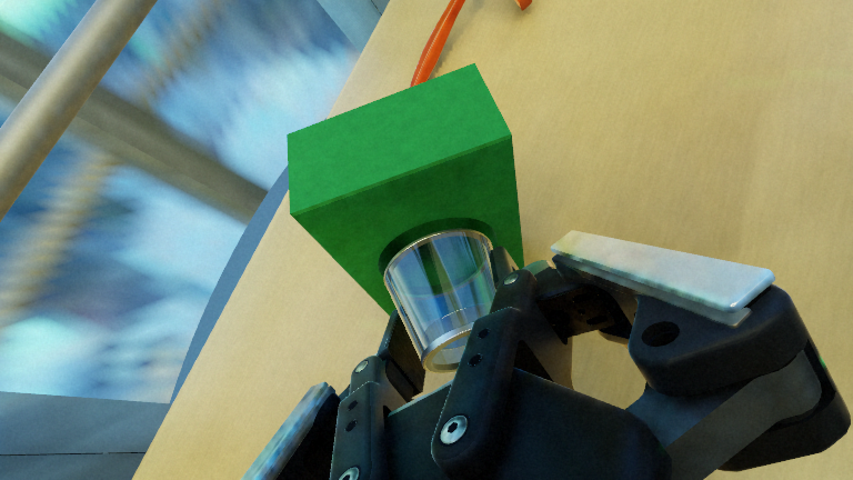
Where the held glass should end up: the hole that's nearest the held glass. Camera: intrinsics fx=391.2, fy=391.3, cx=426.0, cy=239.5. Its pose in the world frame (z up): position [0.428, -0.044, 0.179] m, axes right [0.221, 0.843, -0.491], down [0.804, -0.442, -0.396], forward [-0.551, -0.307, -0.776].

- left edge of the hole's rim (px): [380, 272]

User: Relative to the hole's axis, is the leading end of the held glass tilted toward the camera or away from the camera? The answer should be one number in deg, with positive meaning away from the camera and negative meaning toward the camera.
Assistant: 3

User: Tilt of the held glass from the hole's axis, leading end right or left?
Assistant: left

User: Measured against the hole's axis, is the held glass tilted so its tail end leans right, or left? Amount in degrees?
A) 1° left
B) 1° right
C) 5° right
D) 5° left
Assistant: C
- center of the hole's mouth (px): [438, 256]

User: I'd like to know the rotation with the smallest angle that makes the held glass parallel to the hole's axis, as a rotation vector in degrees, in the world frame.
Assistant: [0, 1, -5]

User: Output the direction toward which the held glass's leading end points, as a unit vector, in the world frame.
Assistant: [-1.00, -0.09, -0.02]
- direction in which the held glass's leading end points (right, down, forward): [-0.29, -0.75, 0.59]
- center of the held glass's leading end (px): [438, 266]
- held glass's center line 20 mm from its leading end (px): [454, 305]
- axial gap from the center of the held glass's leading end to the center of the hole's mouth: 0.47 cm
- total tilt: 5°
